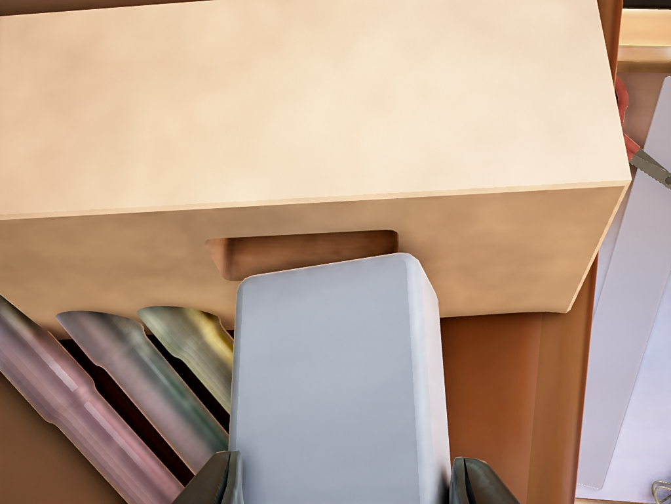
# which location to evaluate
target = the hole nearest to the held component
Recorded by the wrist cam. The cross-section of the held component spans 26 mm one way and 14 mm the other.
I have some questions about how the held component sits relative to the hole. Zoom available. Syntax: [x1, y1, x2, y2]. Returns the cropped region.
[160, 94, 570, 504]
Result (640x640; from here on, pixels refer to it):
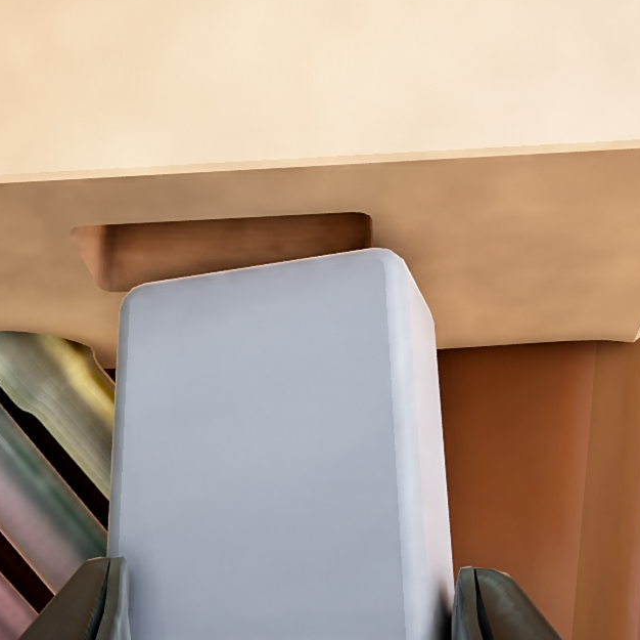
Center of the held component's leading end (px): (278, 292)
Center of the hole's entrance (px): (227, 254)
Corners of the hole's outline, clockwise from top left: (65, 226), (371, 210), (375, 280), (101, 293)
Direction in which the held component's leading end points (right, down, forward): [-0.01, -0.89, 0.46]
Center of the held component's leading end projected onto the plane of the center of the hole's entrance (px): (277, 254)
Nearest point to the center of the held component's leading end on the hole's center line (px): (227, 292)
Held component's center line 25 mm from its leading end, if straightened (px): (282, 573)
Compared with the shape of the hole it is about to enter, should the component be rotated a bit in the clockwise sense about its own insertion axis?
Yes
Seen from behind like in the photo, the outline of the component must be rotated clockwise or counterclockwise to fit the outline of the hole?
clockwise
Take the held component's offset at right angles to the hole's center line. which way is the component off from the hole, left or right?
right
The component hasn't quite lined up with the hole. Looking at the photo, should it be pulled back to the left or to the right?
It should be pulled back to the left.
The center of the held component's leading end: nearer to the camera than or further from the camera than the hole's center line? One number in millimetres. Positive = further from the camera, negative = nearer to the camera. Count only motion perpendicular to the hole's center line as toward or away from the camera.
0.1
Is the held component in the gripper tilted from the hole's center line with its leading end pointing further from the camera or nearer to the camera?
Further
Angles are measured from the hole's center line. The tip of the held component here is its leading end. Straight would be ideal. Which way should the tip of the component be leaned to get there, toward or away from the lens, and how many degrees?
Toward the lens, 2°
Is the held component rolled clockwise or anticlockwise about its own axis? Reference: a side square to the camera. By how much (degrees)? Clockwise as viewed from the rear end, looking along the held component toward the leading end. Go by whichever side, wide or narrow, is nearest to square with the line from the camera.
Anticlockwise, 17°
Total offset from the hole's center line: 4.6 mm
